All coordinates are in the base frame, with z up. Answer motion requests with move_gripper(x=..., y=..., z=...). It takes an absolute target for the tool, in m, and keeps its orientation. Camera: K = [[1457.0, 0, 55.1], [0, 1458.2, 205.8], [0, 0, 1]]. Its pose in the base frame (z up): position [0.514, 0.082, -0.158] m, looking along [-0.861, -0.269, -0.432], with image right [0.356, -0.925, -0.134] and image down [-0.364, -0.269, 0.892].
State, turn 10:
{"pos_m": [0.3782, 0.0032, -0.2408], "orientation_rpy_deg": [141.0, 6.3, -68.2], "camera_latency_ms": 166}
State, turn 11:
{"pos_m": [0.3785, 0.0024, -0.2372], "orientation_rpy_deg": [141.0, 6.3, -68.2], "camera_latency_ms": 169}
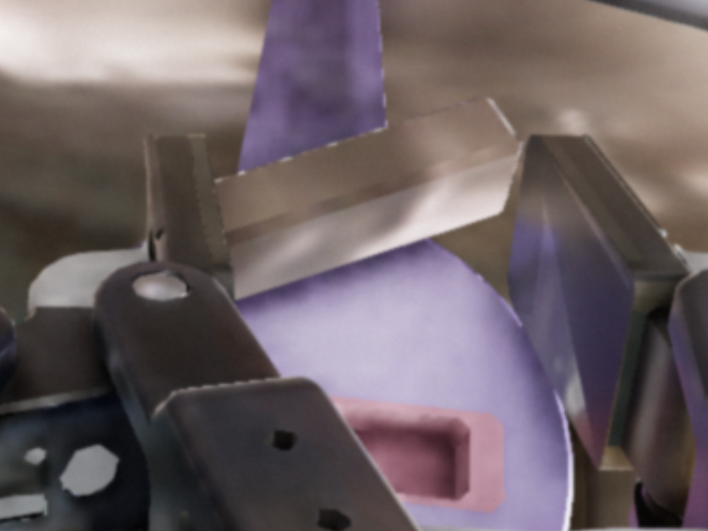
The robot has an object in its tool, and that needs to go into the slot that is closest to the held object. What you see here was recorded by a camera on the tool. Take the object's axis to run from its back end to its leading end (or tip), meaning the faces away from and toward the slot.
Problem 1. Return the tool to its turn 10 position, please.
move_gripper(x=0.3782, y=0.0032, z=-0.2408)

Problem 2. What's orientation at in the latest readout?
[141.0, 6.3, -68.2]

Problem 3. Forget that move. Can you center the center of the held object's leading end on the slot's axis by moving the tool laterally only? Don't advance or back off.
move_gripper(x=0.3768, y=0.0063, z=-0.2120)
